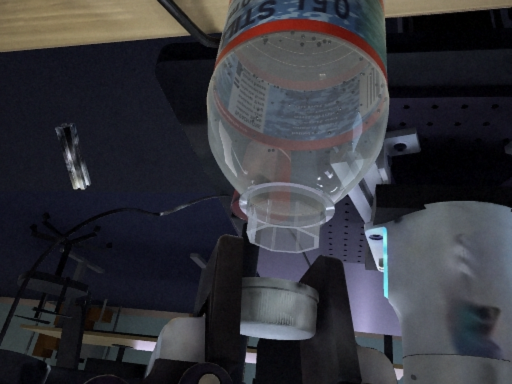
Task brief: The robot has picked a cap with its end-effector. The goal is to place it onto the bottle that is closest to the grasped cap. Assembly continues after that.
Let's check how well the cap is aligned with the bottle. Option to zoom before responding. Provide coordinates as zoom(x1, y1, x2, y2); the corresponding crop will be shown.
zoom(200, 194, 390, 384)
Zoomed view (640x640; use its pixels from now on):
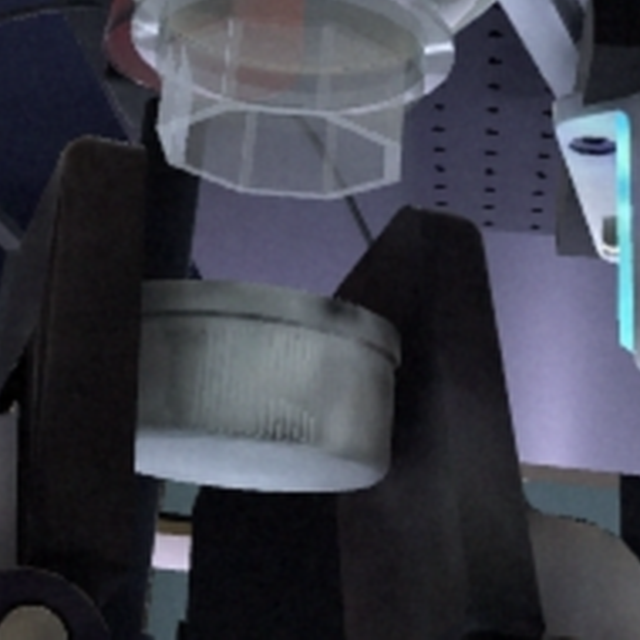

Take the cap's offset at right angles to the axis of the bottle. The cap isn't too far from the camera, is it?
Yes, it is.

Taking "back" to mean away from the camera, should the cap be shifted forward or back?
forward

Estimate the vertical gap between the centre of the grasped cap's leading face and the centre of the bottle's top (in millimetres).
14.4 mm

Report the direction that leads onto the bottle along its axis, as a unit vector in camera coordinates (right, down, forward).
[0.13, -0.88, 0.47]

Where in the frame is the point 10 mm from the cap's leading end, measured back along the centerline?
[231, 439]

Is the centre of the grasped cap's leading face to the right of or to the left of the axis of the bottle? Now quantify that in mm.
Left, 1.9 mm

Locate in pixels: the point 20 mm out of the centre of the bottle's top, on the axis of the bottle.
[257, 375]

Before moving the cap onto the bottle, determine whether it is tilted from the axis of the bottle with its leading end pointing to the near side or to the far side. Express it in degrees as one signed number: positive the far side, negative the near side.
0

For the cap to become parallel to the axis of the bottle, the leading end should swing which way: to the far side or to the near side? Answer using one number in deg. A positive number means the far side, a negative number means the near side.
0

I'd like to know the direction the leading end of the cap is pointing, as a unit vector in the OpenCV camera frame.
[0.10, -0.88, 0.47]

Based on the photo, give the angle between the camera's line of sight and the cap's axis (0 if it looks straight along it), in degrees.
76°

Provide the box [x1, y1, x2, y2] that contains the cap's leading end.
[84, 278, 399, 364]

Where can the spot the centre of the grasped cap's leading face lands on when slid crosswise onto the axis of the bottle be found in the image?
[264, 309]

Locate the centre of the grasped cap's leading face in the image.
[241, 325]

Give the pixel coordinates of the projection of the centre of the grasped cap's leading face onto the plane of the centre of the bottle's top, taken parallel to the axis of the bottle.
[257, 176]

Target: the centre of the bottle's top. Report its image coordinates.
[279, 155]

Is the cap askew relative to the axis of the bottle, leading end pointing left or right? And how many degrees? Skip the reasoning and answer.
Left, 1°
